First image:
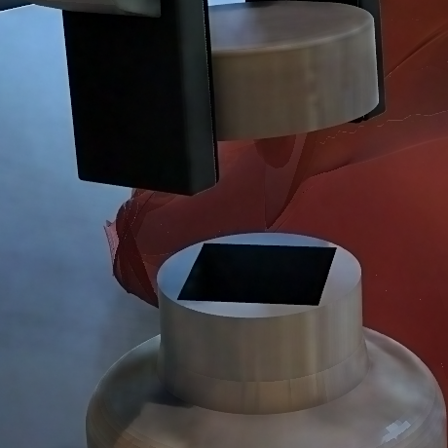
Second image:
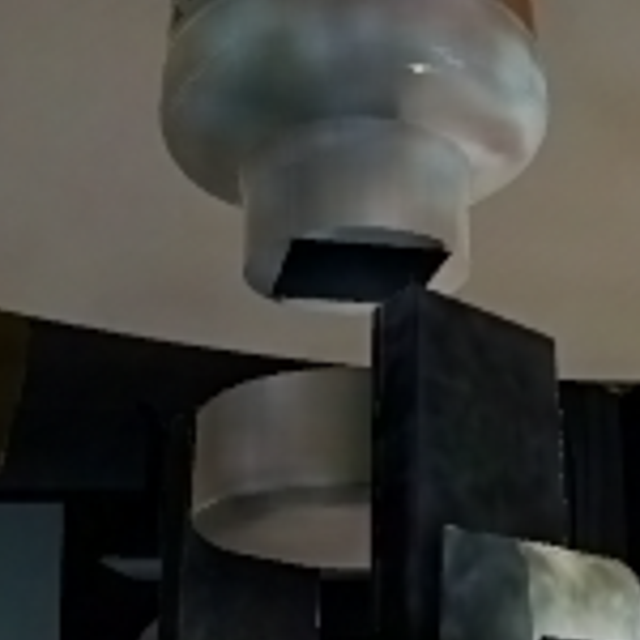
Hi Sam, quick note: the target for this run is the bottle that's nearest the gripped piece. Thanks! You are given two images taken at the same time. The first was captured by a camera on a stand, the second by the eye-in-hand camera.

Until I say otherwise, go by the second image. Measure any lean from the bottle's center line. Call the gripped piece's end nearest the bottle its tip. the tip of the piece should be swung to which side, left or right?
left
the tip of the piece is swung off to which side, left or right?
right
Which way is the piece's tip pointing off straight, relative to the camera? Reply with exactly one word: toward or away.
away
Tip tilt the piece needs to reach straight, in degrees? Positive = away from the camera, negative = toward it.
-6°
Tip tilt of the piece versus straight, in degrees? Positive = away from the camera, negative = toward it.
+6°
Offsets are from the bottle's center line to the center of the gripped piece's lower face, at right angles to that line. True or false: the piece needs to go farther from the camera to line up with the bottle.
True
